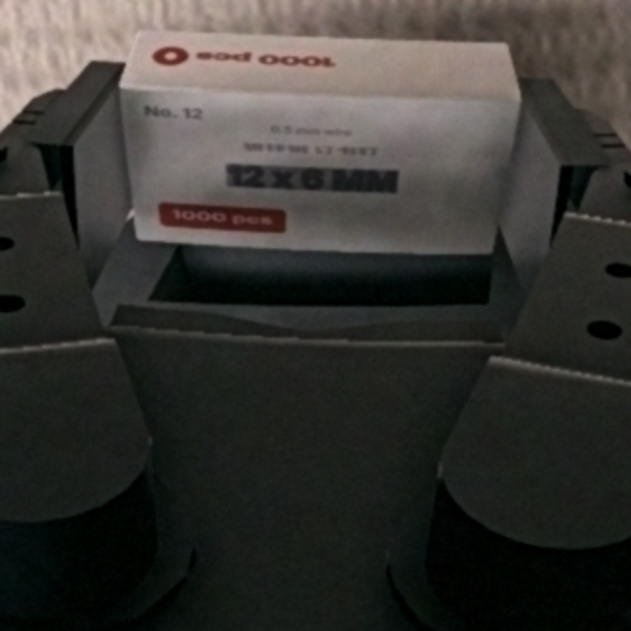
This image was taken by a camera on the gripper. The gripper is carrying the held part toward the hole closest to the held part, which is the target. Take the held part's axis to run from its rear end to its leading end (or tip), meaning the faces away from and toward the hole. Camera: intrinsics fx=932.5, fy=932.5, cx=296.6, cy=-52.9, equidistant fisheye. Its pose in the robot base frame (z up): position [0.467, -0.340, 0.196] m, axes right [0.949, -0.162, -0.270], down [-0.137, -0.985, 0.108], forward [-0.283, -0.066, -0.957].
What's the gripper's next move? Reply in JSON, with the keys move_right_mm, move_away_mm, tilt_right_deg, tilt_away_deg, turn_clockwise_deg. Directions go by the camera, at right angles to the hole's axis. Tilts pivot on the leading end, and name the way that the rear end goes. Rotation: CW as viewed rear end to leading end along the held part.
{"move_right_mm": -1.4, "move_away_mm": -1.1, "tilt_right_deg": -10, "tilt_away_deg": 10, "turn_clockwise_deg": 10}

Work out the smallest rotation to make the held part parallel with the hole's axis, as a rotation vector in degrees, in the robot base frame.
[-6, -3, 13]

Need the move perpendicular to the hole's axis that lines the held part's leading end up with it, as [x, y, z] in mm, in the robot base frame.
[-0.9, -0.3, 1.4]

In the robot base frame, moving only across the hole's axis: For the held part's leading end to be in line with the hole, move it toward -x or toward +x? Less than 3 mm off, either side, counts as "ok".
ok

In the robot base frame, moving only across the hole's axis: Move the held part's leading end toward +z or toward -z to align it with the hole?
+z
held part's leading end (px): (315, 218)
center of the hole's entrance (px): (319, 274)
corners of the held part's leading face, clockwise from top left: (152, 178), (482, 191), (492, 255), (135, 241)
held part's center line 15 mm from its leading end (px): (318, 146)
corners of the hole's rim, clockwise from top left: (178, 244), (495, 239), (488, 304), (146, 301)
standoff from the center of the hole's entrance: 10 mm
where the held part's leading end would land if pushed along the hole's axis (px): (327, 268)
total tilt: 15°
